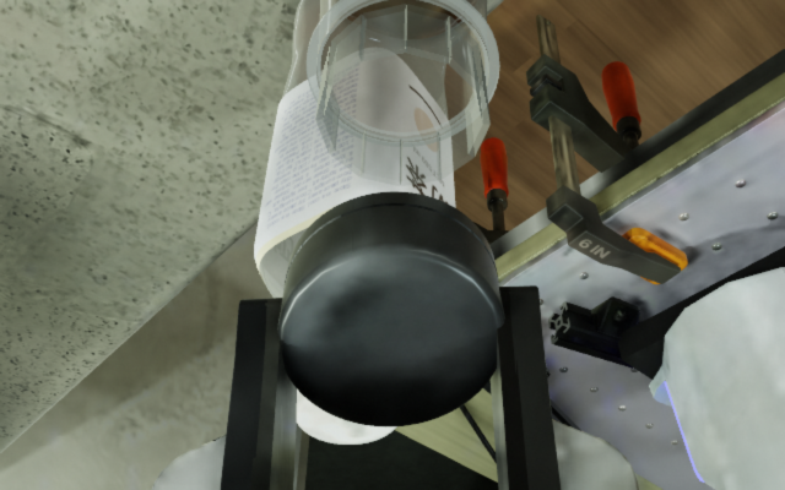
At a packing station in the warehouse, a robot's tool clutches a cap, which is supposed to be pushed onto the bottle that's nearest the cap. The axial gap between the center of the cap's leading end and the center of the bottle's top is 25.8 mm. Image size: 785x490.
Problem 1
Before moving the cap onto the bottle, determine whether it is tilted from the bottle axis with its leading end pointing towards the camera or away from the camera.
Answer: Away
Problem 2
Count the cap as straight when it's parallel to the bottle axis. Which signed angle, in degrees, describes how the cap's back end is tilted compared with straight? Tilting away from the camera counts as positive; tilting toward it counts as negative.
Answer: -16°
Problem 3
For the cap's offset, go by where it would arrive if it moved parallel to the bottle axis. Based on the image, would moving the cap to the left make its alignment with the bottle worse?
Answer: Yes
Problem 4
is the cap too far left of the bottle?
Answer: yes
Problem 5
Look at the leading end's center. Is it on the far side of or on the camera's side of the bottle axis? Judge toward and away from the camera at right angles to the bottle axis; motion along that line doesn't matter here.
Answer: Far side
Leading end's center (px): (391, 283)
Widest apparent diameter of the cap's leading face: 209 px
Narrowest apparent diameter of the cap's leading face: 173 px
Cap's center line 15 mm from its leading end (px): (390, 333)
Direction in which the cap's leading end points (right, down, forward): [0.01, -0.52, 0.85]
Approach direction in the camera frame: [0.02, -0.73, 0.68]
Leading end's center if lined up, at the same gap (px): (402, 218)
